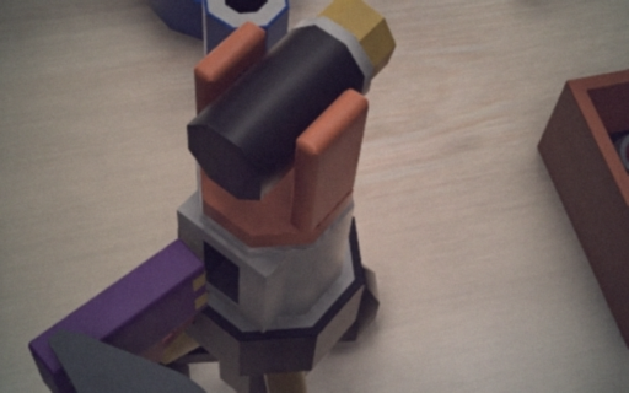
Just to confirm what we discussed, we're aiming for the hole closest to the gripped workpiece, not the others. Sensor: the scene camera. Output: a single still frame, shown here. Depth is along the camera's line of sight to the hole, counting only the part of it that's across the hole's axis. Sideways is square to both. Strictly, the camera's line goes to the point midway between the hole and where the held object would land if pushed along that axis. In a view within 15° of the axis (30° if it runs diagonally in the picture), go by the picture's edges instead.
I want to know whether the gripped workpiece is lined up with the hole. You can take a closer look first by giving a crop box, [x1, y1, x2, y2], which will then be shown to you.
[0, 83, 310, 393]
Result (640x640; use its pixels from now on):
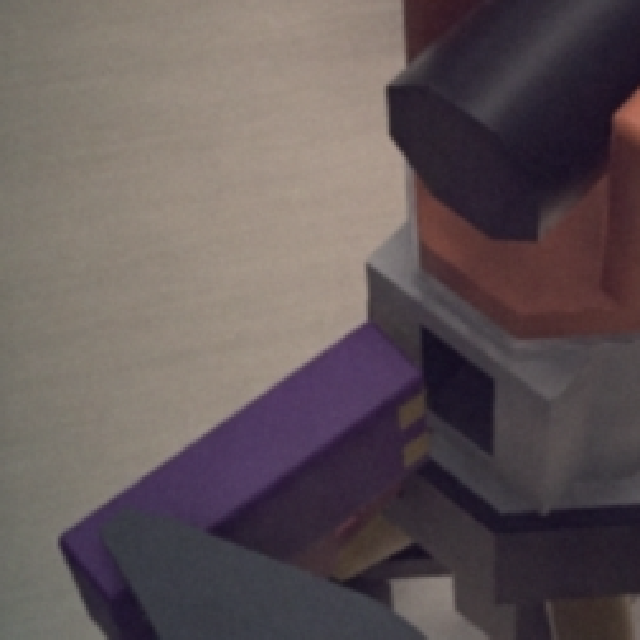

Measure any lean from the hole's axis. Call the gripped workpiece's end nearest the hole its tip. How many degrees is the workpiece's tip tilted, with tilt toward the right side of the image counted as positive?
9°

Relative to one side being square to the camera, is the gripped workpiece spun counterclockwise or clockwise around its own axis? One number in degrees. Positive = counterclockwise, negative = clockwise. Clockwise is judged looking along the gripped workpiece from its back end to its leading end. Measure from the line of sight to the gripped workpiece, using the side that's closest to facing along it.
25

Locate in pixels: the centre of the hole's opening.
(457, 393)

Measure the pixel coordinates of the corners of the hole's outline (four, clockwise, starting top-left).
(417, 320), (495, 379), (494, 462), (422, 407)

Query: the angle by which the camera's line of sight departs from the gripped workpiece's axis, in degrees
74°

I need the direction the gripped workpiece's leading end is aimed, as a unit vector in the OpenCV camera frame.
[0.74, -0.54, 0.40]

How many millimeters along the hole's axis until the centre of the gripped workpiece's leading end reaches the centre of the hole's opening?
4.7 mm

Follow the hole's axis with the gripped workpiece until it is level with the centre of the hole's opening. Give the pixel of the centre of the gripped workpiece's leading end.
(426, 365)

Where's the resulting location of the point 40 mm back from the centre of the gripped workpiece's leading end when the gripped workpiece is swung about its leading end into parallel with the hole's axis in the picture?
(191, 602)
